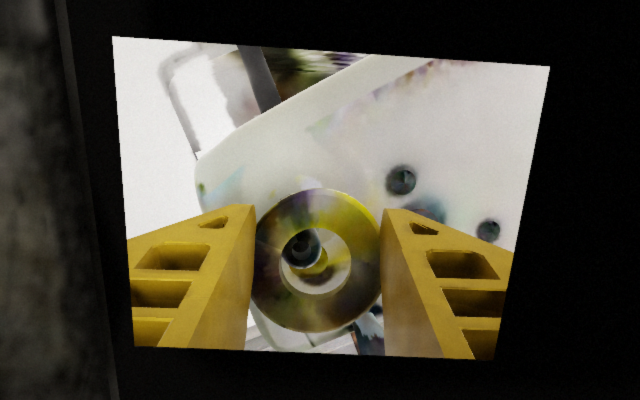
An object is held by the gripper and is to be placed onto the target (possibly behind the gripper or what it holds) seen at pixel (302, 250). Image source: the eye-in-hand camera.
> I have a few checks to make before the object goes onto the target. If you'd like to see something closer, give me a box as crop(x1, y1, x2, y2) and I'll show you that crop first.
crop(220, 140, 460, 380)
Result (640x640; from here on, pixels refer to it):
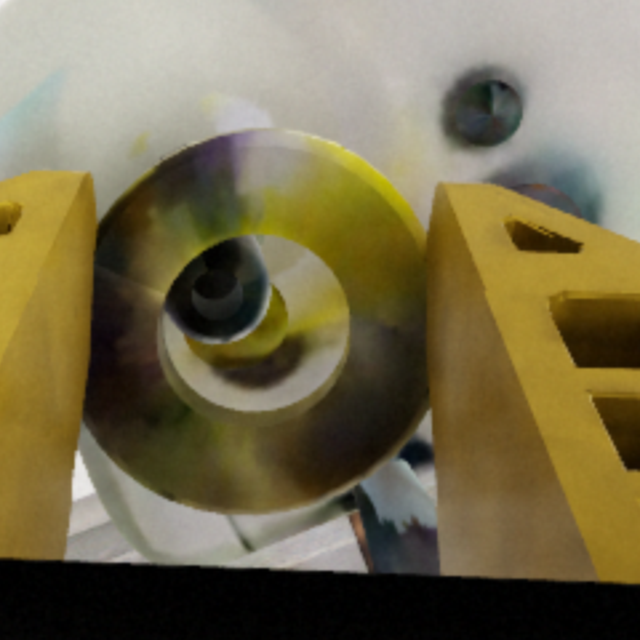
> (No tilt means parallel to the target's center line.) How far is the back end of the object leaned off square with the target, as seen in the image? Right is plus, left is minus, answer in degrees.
-5°
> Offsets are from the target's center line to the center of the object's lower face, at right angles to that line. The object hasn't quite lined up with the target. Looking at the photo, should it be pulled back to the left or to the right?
It should be pulled back to the left.
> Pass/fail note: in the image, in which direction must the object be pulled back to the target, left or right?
Left
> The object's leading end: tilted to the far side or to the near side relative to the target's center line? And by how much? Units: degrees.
far side, 9°
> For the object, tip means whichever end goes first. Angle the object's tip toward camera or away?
toward
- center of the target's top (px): [219, 294]
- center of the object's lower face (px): [252, 316]
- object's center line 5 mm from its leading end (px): [251, 329]
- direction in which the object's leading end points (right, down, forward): [0.01, -0.11, 0.99]
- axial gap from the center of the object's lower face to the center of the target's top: 7.6 mm
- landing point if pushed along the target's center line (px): [244, 289]
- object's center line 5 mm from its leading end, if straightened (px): [257, 336]
